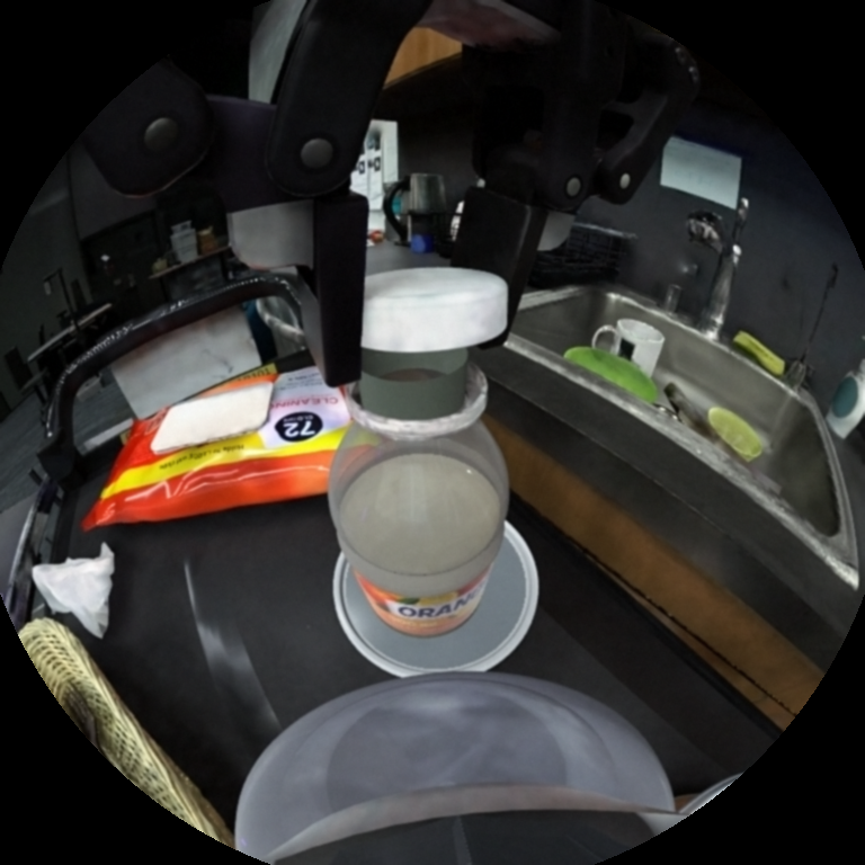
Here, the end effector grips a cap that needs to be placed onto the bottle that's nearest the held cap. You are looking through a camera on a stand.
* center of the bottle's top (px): x=415, y=377
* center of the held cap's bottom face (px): x=423, y=321
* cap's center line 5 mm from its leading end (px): x=422, y=299
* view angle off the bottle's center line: 59°
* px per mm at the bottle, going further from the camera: 2.1
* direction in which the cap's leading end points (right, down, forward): [0.05, 0.79, 0.61]
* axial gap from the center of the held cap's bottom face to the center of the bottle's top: 15 mm
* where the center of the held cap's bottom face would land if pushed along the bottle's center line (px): x=424, y=380
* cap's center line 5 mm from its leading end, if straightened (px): x=423, y=299
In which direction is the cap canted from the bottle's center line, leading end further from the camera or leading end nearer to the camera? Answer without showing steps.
nearer
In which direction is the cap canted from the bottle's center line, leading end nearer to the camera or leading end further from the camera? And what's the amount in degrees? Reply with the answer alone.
3° nearer
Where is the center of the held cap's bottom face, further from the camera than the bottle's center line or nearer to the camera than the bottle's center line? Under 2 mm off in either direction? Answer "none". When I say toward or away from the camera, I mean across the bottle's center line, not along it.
none
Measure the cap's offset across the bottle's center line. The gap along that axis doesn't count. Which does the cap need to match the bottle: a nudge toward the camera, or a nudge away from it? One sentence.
It needs a nudge away from the camera.
